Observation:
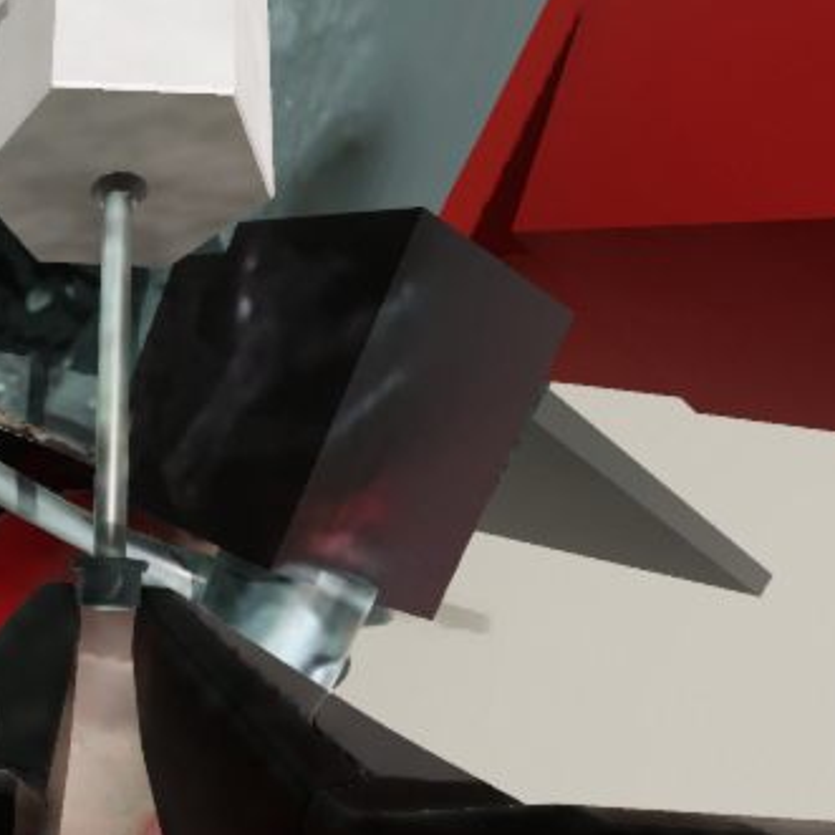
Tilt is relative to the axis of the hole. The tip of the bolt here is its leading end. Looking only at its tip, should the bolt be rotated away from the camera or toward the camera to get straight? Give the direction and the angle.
Away from the camera, 4°
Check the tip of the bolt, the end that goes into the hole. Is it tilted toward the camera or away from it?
Toward the camera
